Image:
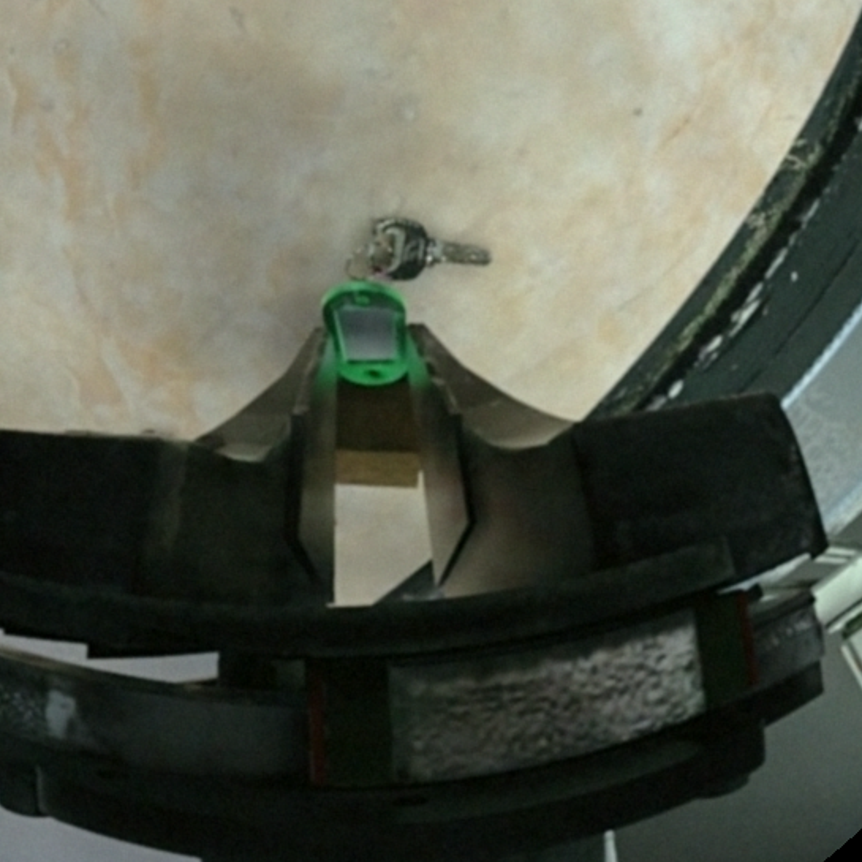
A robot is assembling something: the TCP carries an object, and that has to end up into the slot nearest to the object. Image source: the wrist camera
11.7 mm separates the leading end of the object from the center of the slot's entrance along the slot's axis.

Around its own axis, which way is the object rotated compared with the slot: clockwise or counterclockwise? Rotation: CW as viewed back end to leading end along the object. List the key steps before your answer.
Across its leading end, its midline runs from (357, 381) to (390, 380)
Matched to the slot, that would run from (357, 380) to (390, 381)
So it's rolled about 2° counterclockwise
Answer: Counterclockwise
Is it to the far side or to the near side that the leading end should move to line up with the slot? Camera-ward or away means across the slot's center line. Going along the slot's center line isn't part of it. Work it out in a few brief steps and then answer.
Leading end at (373, 381), slot at (373, 375)
Gap along the axis ≈ 11.7 mm
Pushed straight in, it lands at (375, 397)
Its miss has a component of 22.1 px to the near side
Scale that way ≈ 2.54 px/mm
Offset = 22.1 / 2.54 = 8.7 mm
Answer: Far side
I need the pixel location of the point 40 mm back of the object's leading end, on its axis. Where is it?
(363, 307)
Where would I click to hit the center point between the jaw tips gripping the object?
(367, 322)
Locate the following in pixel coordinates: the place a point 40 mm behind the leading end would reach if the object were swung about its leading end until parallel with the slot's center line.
(367, 305)
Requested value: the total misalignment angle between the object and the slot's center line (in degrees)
2 degrees
